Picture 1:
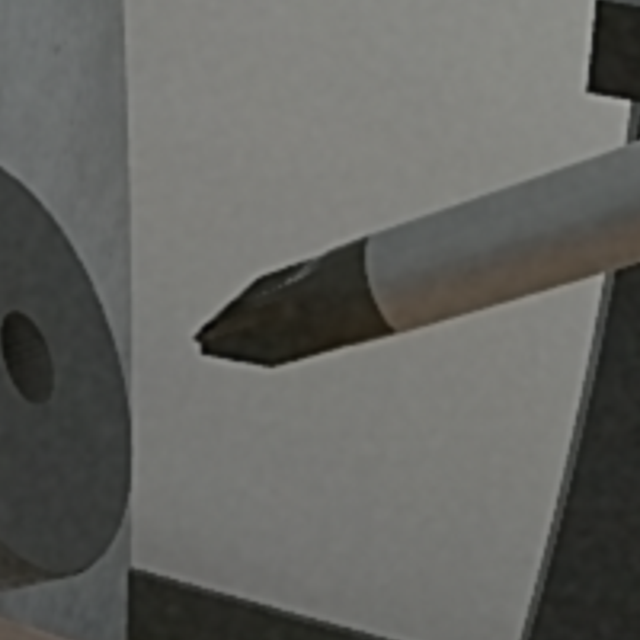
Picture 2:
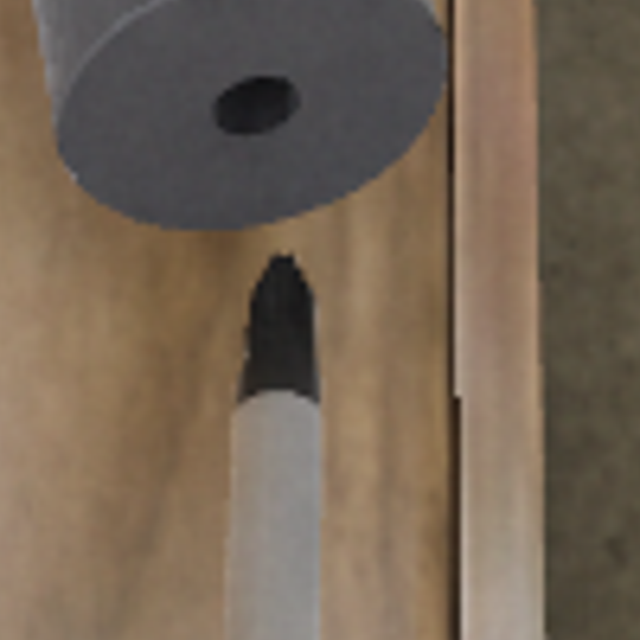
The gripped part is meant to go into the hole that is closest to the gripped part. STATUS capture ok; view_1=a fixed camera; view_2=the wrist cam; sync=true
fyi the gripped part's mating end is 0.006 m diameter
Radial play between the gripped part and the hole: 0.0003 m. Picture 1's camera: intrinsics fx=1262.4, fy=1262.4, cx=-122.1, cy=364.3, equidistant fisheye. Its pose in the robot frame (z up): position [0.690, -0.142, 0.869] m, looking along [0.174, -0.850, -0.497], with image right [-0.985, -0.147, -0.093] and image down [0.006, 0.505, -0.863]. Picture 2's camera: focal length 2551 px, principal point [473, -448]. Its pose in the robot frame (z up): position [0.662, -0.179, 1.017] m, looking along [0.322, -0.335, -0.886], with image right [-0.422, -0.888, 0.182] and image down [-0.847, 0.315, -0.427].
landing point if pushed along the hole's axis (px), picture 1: [44, 391]
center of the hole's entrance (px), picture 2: [256, 106]
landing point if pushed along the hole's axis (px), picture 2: [252, 129]
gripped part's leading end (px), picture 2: [282, 258]
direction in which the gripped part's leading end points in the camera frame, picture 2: [-0.04, -0.55, 0.83]
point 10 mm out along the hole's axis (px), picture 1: [158, 314]
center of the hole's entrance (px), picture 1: [27, 358]
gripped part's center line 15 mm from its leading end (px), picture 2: [277, 433]
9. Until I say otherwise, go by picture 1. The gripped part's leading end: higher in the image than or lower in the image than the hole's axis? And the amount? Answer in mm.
2.5 mm lower
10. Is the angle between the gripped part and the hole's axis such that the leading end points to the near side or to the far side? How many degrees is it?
13° to the far side
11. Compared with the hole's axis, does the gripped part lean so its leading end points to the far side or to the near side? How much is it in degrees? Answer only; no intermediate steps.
13° to the far side
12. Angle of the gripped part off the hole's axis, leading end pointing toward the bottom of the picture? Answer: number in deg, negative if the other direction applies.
0
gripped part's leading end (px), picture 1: [201, 341]
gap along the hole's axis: 11.9 mm
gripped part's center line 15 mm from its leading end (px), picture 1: [406, 277]
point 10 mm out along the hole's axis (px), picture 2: [281, 213]
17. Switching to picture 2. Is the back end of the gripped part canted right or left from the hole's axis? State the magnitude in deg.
11° left
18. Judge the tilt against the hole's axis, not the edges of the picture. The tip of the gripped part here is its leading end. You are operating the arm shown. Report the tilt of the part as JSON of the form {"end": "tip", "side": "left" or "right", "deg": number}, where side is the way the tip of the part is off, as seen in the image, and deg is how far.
{"end": "tip", "side": "right", "deg": 11}
